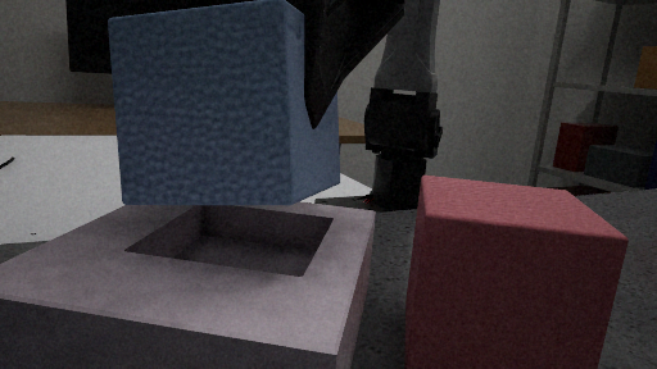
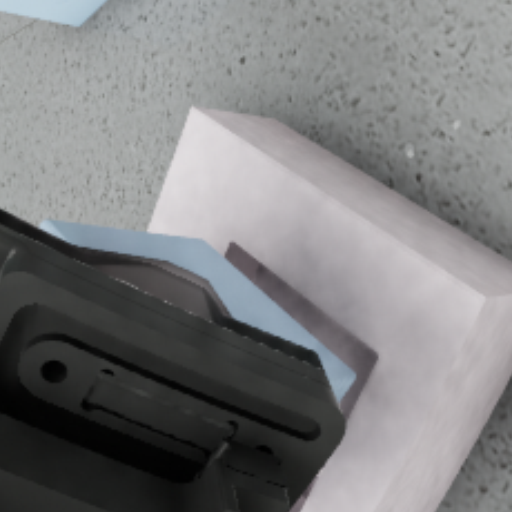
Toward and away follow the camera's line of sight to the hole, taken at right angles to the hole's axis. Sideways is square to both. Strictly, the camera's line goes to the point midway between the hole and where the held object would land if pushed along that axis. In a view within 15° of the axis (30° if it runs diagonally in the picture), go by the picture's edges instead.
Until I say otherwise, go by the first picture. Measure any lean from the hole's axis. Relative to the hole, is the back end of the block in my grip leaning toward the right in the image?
No

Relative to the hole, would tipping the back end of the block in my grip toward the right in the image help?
Yes

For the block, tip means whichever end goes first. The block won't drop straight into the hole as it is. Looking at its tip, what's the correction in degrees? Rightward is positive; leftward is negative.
-5°

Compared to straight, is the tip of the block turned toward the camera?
Yes

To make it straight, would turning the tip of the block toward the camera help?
No

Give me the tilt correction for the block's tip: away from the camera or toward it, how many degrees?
Away from the camera, 9°
